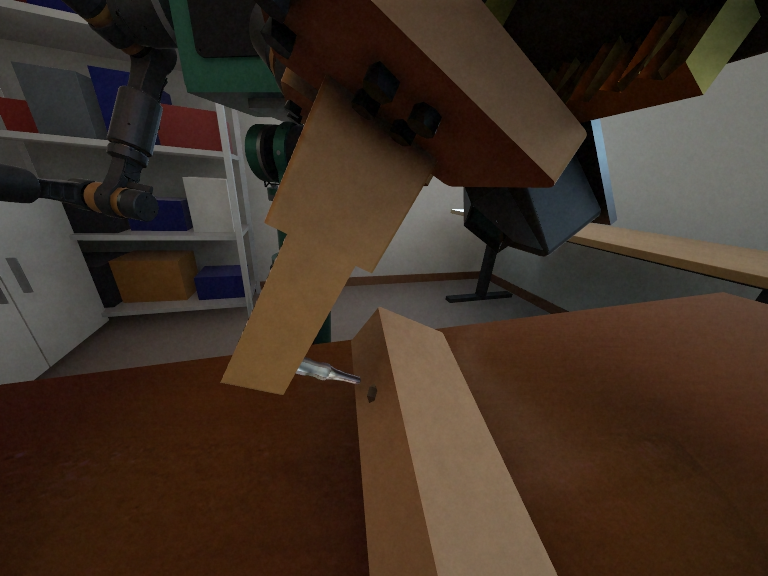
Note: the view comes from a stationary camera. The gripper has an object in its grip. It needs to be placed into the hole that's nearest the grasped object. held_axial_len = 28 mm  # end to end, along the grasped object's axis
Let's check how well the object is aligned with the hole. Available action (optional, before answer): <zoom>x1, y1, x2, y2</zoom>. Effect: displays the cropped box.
<zoom>280, 290, 420, 430</zoom>
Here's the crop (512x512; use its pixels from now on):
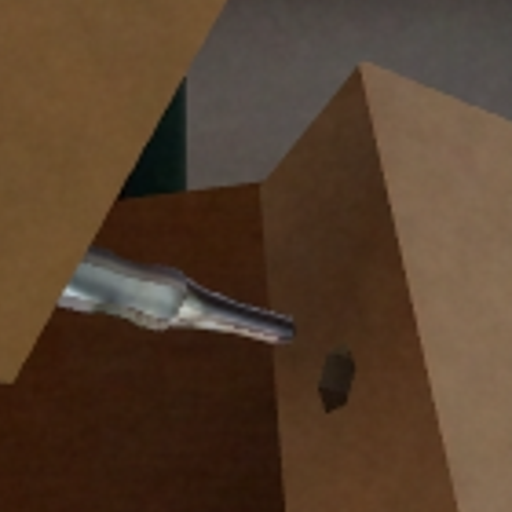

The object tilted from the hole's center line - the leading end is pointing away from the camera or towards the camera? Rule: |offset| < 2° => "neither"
towards

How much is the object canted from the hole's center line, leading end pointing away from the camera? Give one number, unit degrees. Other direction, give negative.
-3

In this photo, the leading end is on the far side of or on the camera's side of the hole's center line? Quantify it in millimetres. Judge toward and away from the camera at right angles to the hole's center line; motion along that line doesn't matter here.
camera's side, 1.5 mm

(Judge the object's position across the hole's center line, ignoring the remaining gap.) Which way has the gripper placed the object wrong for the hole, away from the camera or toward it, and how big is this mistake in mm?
Toward the camera, 1.5 mm.
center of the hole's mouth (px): [336, 377]
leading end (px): [290, 332]
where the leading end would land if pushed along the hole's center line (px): [352, 347]
